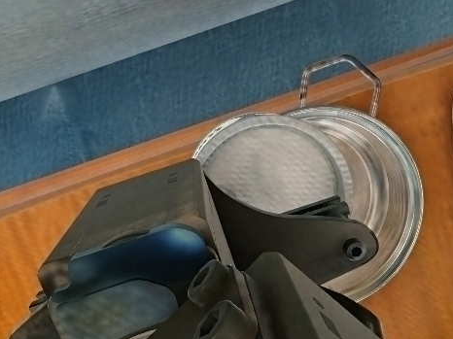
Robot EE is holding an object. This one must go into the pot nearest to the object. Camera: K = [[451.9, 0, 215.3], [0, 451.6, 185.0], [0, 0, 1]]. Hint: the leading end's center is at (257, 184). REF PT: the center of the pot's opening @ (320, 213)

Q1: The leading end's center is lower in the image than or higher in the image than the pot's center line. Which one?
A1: higher

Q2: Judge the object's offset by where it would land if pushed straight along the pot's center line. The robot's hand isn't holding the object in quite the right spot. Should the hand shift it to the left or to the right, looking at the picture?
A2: It should shift it to the right.

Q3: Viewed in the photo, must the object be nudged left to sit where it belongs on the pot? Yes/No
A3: No
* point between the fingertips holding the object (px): (192, 220)
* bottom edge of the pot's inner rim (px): (315, 309)
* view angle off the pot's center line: 23°
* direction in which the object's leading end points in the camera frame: [-0.06, -0.20, 0.98]
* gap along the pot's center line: 2.9 mm
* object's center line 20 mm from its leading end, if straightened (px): (265, 193)
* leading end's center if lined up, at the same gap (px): (321, 215)
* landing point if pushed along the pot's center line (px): (256, 182)
